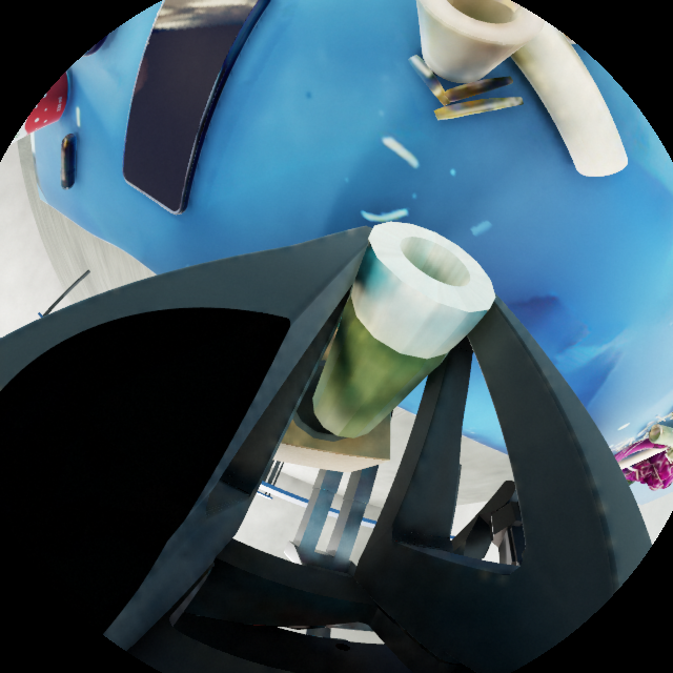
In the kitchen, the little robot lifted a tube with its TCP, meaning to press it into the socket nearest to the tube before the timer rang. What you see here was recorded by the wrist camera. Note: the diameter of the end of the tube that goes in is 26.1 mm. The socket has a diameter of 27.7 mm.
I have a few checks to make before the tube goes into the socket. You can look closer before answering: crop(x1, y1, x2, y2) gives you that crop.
crop(250, 190, 610, 550)
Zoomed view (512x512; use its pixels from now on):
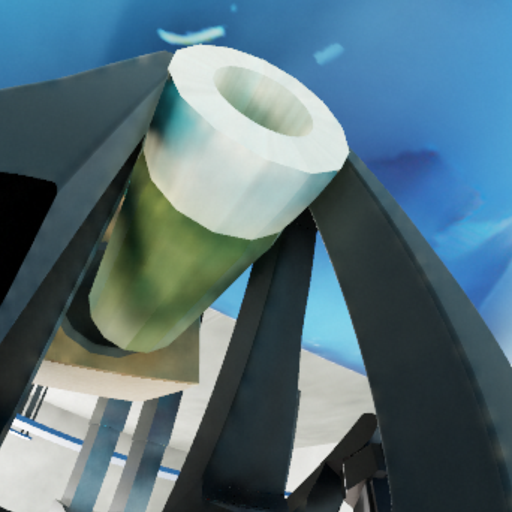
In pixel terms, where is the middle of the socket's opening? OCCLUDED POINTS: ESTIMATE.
(111, 296)
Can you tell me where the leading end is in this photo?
(138, 304)
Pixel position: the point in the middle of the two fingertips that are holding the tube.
(236, 114)
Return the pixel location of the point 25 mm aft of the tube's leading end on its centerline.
(170, 255)
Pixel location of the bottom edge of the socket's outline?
(110, 348)
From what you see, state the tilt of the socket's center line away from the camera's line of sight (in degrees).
28.5
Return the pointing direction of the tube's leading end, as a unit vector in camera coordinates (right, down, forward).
[-0.23, 0.61, 0.76]
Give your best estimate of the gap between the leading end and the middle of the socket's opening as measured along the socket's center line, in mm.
2
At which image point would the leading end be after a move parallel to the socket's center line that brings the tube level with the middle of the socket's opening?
(135, 307)
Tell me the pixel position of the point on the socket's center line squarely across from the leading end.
(114, 293)
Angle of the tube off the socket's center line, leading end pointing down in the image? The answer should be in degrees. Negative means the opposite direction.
3.2
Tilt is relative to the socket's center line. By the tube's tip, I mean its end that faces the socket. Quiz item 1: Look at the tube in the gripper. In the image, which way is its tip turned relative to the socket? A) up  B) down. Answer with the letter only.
B
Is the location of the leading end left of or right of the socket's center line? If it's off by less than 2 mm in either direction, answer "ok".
Right
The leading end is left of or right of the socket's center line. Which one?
Right
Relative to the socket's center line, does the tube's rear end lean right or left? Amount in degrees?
7.4 deg left
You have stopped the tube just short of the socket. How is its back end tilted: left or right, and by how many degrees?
Left, 7.4°
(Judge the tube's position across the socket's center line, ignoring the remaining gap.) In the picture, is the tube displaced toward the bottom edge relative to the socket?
Yes
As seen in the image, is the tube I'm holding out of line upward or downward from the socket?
downward
